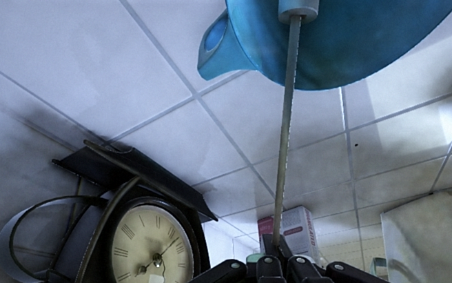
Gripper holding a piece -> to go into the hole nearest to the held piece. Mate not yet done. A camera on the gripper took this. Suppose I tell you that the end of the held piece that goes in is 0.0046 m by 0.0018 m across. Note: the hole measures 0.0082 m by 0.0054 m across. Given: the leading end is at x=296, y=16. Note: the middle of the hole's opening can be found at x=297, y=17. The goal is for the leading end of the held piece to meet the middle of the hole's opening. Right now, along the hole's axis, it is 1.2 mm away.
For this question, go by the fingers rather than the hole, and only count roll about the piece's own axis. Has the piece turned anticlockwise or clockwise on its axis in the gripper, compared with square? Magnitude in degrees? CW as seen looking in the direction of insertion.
Unclear from this view: somewhere between 14.0° clockwise and 33.0° anticlockwise. I'd look again from closer, or from another side.

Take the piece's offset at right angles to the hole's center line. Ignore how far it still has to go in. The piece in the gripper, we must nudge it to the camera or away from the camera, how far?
Away from the camera, 4 mm.

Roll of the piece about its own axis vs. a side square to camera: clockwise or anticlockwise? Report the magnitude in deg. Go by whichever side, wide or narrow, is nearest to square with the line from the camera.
Unclear from this view: somewhere between 20.0° clockwise and 27.0° anticlockwise. A closer look or another angle would help.
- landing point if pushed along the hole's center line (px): x=296, y=13

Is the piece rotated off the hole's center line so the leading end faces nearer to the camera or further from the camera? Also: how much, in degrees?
further, 1.3°
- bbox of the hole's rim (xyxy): [287, 14, 307, 19]

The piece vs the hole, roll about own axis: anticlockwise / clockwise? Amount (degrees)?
Can't tell exactly from this view: probably between 8.0° clockwise and 39.0° anticlockwise. A closer look or another angle would help.
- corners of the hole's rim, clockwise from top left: x=290, y=14, x=307, y=14, x=304, y=19, x=287, y=19
